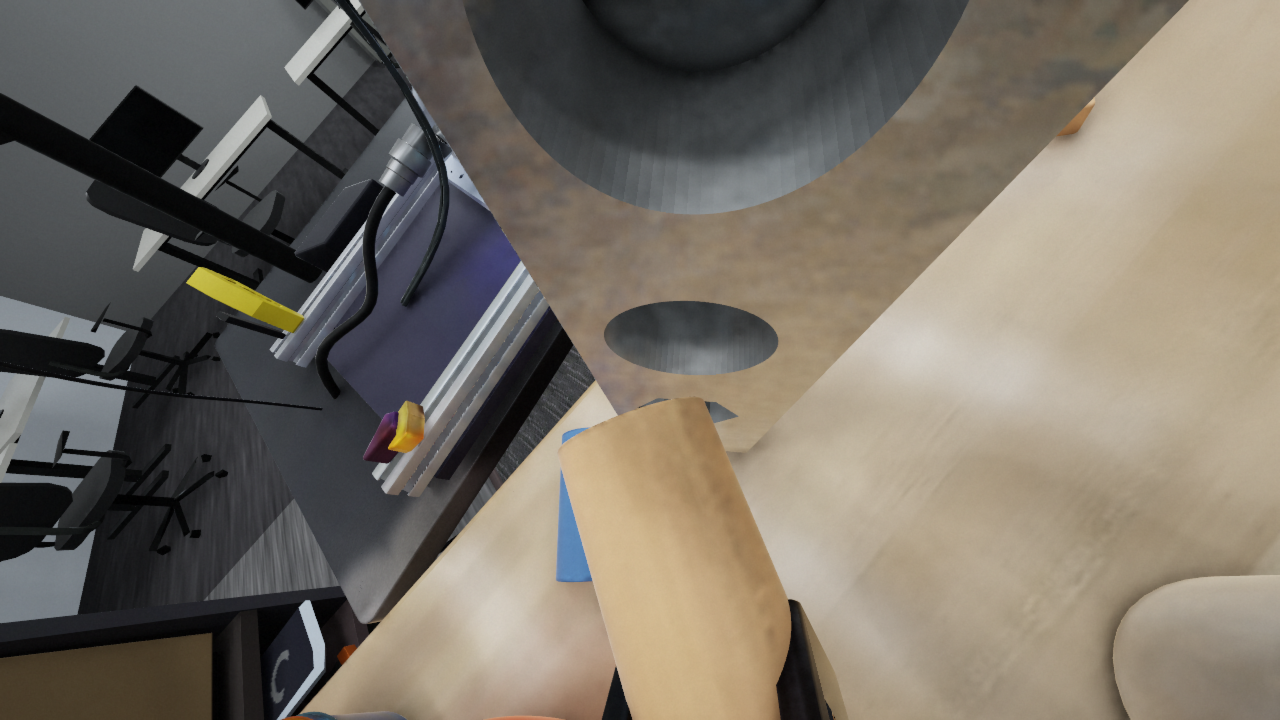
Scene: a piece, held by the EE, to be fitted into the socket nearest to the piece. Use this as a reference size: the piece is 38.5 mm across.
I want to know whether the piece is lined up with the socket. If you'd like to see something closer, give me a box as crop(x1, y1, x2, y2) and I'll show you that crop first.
crop(220, 100, 840, 720)
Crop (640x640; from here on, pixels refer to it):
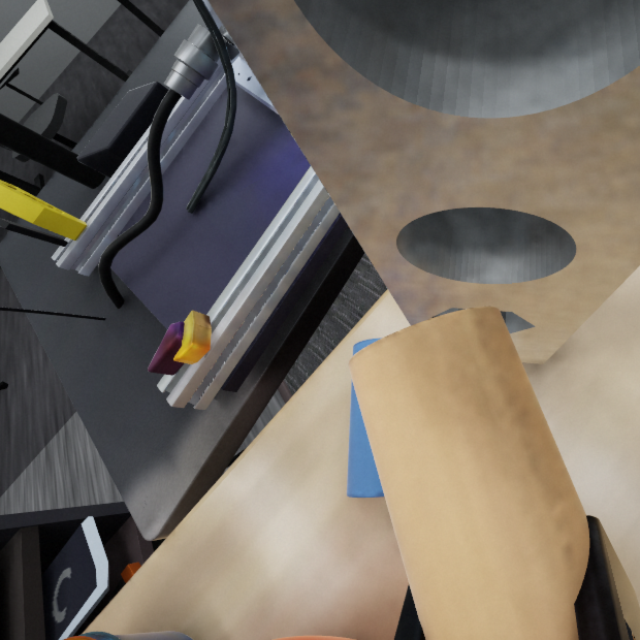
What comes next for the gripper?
Tilt the piece's rear end 25 degrees left and 3 degrees towards the camera, pivoting on its leading end. Move the piece 11.8 mm right and 13.8 mm towards the camera. Then guide it straight in.
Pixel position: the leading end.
(425, 337)
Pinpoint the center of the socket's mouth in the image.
(483, 253)
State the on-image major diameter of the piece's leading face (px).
160 px
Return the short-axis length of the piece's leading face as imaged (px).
29 px
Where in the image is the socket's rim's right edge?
(574, 260)
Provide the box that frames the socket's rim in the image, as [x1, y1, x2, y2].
[396, 207, 576, 284]
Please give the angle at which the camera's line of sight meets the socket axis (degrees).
66 degrees
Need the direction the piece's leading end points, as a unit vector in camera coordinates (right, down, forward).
[-0.34, -0.89, 0.32]
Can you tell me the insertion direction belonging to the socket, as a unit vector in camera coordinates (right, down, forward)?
[0.10, -0.93, 0.37]
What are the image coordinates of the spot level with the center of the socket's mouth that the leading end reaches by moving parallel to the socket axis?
(432, 271)
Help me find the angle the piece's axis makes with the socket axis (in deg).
25 degrees
